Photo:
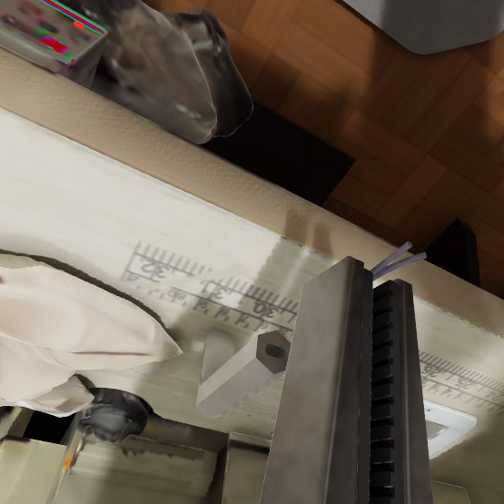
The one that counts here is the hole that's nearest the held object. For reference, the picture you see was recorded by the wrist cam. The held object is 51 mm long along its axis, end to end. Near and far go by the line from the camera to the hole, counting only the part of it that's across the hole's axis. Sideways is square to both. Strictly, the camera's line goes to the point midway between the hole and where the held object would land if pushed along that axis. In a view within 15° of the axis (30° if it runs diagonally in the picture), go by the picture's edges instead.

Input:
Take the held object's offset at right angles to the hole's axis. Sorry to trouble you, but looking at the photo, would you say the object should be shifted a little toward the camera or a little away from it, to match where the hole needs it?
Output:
away
